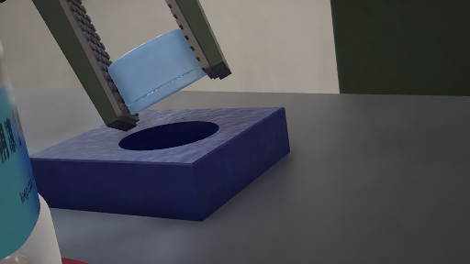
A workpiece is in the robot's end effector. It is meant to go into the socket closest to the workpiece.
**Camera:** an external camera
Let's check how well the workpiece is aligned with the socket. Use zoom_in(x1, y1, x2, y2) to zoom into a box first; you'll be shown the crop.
zoom_in(80, 0, 290, 210)
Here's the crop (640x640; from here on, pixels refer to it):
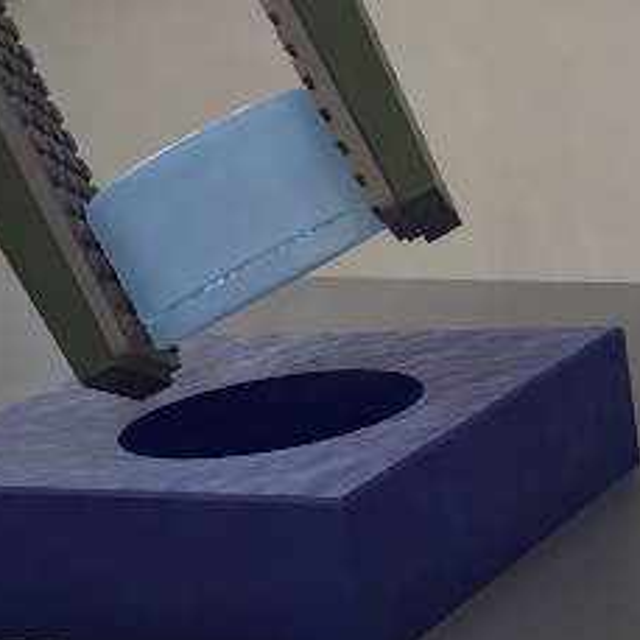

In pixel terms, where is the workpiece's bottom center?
(276, 288)

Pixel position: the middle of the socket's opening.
(271, 411)

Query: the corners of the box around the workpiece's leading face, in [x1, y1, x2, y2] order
[158, 224, 392, 351]

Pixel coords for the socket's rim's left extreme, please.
(117, 438)

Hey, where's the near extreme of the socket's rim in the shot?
(277, 450)

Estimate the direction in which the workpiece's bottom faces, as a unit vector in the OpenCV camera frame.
[0.48, 0.87, 0.09]

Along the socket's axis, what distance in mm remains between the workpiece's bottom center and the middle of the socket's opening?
14.6 mm

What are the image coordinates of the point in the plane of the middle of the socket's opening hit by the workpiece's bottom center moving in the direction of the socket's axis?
(296, 406)

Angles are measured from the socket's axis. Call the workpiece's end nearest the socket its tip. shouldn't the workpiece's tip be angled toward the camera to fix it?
no

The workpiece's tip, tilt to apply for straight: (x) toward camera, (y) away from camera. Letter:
y

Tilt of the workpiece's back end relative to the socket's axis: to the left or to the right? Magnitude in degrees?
Left, 19°

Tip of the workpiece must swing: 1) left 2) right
1

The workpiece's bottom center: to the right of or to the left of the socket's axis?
Right
